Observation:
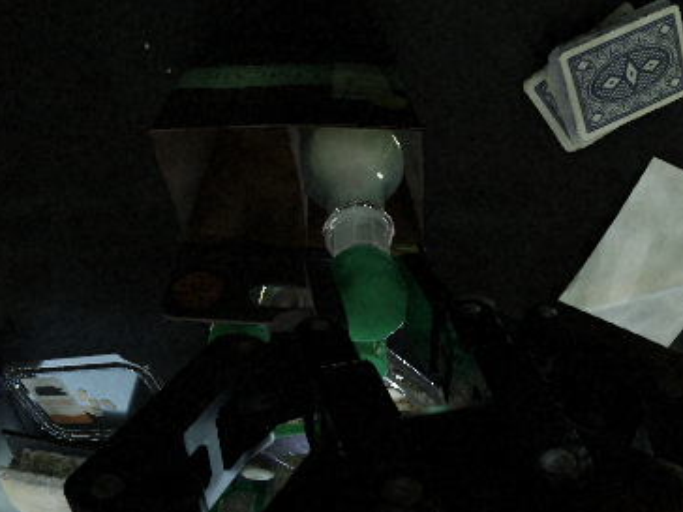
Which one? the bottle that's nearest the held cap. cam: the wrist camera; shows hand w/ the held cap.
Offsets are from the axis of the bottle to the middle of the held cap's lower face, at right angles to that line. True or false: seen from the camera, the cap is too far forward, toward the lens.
True
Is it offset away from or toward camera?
Toward
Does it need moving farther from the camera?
Yes.
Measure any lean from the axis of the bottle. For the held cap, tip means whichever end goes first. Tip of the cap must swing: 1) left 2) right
2
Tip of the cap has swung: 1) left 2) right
1
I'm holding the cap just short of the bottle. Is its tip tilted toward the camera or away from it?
Away from the camera.
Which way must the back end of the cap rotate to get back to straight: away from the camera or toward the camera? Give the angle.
Away from the camera, 8°
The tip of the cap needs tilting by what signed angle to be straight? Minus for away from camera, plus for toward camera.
+8°
